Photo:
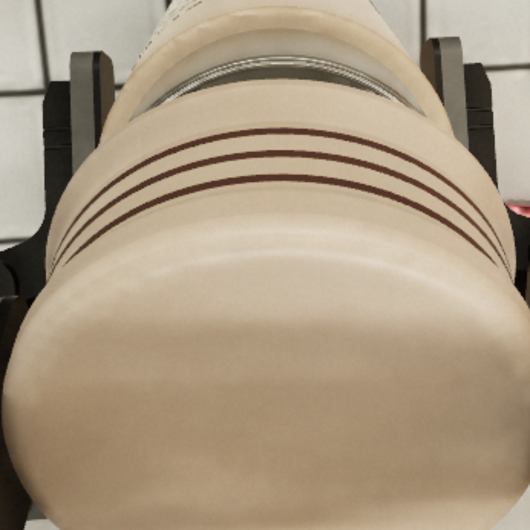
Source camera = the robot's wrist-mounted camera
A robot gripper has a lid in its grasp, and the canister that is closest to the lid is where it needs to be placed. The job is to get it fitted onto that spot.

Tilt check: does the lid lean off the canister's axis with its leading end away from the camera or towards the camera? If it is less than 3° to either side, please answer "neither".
towards
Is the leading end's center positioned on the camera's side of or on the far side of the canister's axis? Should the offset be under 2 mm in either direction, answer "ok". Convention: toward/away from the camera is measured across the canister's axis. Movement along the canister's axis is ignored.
ok
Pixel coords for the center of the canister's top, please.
(282, 238)
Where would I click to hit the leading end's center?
(283, 275)
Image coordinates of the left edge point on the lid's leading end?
(51, 283)
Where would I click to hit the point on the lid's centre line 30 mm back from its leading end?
(281, 446)
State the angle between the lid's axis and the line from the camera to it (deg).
41°
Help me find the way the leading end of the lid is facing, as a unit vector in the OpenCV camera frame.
[-0.05, -0.55, 0.83]
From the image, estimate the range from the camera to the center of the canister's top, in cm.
16.2 cm
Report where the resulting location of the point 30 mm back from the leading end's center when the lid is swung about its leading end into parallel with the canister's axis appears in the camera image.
(289, 377)
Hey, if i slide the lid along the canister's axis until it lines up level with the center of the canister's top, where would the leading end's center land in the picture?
(281, 241)
